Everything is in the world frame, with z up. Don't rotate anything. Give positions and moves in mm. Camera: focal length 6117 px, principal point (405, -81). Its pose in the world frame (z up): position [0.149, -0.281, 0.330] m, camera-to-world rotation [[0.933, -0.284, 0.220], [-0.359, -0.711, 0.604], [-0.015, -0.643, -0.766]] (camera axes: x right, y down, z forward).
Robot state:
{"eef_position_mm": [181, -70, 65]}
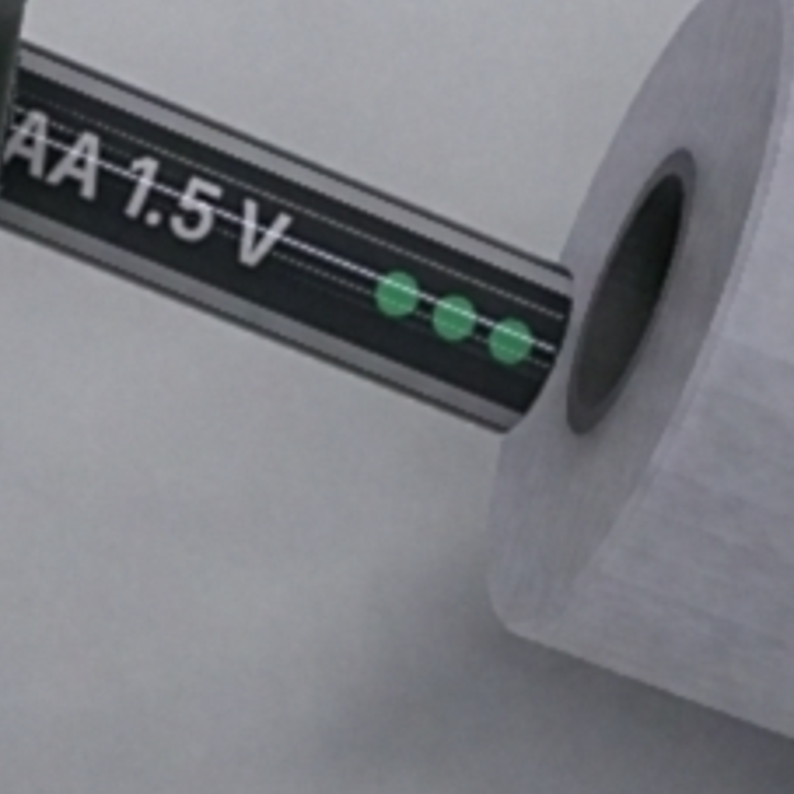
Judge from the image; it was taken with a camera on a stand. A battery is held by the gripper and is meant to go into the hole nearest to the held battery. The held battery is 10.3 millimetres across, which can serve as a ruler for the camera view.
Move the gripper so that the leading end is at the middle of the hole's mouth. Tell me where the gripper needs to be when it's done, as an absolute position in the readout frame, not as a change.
[186, -70, 68]
